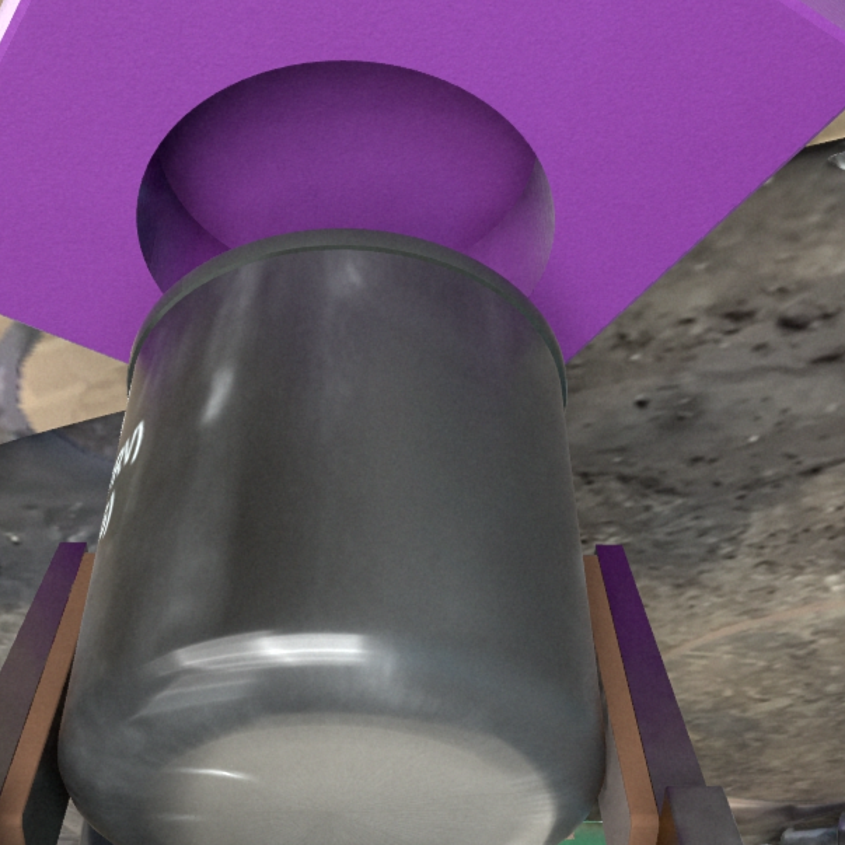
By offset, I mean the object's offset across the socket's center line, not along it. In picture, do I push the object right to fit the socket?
No
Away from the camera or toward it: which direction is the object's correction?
Toward the camera.
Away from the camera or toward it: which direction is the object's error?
Away from the camera.
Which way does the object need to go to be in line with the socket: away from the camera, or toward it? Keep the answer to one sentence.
It needs to go toward the camera.
